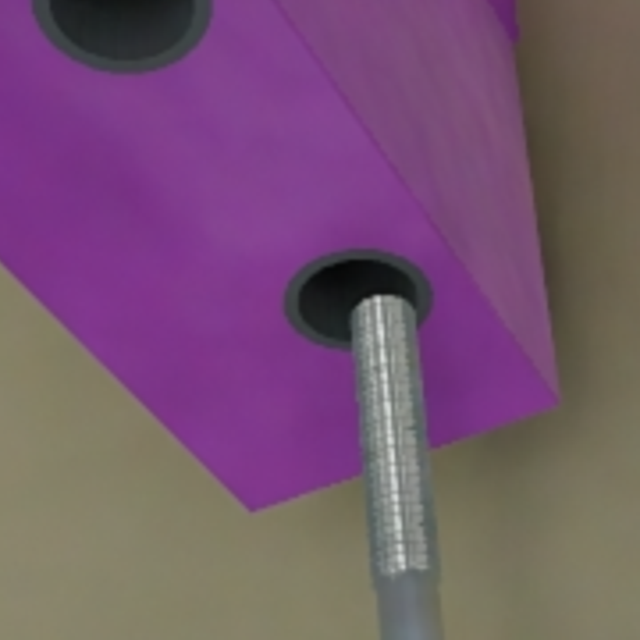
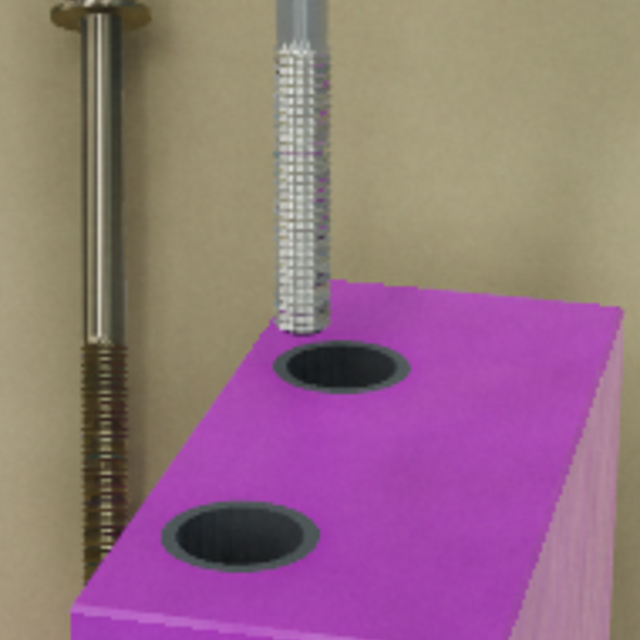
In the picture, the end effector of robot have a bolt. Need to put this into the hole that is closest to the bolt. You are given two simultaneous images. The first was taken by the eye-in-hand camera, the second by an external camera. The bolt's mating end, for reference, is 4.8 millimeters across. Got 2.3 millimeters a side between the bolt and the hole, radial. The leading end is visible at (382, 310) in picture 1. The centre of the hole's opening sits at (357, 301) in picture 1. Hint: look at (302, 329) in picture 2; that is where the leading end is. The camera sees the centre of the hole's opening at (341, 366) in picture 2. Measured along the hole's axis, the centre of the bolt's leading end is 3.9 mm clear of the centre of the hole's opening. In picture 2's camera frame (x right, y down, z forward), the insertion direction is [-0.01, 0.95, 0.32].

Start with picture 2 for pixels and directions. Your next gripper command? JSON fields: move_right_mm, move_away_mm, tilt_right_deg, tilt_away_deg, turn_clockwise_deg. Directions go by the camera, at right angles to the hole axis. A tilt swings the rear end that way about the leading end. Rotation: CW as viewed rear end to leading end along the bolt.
{"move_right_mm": 3.3, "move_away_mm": 1.3, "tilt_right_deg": 0, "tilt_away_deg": -1, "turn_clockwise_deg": 0}

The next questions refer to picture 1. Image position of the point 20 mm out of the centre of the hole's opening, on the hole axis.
(370, 512)

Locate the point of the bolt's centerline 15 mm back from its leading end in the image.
(397, 473)

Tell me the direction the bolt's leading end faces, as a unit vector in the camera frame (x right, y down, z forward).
[-0.05, -0.83, 0.55]

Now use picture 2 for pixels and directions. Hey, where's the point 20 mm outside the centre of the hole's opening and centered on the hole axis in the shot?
(344, 139)

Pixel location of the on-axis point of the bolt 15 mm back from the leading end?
(302, 156)

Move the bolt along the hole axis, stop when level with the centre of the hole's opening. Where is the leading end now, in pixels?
(302, 372)

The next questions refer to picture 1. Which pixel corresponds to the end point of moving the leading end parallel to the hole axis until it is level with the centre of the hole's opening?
(379, 272)
